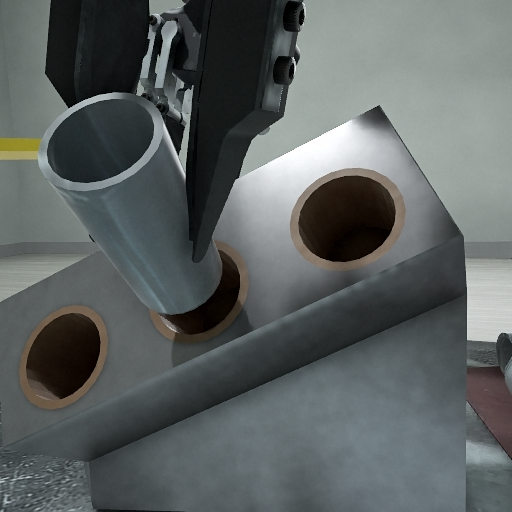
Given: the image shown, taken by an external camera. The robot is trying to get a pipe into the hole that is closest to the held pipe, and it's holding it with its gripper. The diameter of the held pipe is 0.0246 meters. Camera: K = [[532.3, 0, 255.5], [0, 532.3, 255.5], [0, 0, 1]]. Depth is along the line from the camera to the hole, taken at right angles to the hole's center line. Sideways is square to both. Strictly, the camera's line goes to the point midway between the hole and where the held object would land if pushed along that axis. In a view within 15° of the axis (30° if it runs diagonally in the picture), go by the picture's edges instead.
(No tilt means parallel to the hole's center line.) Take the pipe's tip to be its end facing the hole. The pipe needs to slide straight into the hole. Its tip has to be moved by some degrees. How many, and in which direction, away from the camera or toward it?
5.9 degrees, toward the camera.
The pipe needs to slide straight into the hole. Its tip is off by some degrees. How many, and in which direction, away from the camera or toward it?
5.9 degrees, away from the camera.
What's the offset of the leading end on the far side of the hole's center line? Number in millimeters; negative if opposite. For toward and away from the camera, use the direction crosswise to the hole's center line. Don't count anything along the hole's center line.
-0.4
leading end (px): (178, 273)
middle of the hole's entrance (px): (197, 289)
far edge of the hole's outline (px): (168, 266)
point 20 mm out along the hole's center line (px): (163, 261)
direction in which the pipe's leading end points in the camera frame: [0.15, 0.51, 0.85]
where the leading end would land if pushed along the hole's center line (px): (198, 289)
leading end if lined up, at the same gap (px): (177, 273)
